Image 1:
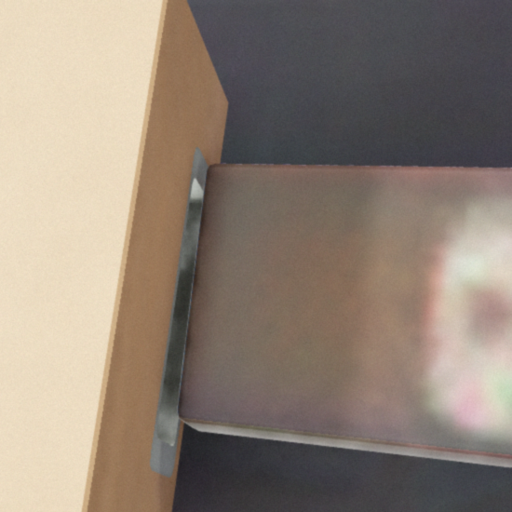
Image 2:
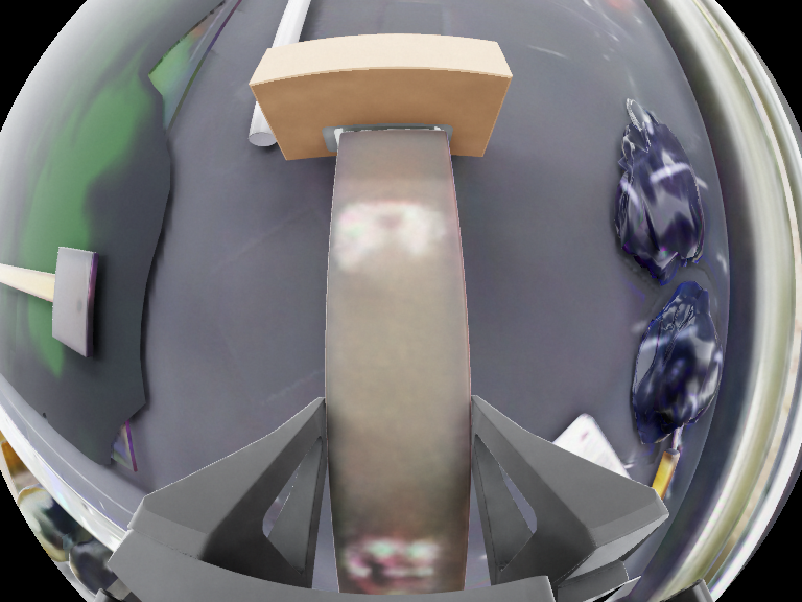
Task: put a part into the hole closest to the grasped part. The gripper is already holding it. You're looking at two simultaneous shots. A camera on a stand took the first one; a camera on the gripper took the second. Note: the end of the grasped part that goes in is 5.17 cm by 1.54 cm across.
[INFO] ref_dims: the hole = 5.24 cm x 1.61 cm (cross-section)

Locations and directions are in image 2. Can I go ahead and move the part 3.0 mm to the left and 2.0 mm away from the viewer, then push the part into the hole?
Yes. It's already straight, so go ahead.
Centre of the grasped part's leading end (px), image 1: (197, 295)
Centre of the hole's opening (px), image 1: (184, 311)
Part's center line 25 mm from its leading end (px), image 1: (327, 304)
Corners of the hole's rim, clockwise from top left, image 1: (193, 174), (208, 201), (174, 447), (155, 437)
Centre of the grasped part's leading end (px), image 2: (393, 138)
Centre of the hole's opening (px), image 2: (387, 137)
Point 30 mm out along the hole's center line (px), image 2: (386, 184)
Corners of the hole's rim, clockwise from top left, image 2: (333, 128), (441, 127), (437, 147), (338, 149)
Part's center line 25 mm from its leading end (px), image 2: (393, 176)
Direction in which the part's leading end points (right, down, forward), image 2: [-0.02, -0.97, 0.23]
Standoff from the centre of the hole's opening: 2.6 mm
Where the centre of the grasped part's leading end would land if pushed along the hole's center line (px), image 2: (393, 134)
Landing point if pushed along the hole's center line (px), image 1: (184, 294)

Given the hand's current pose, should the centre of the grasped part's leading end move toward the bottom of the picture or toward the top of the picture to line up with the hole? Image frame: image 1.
Down
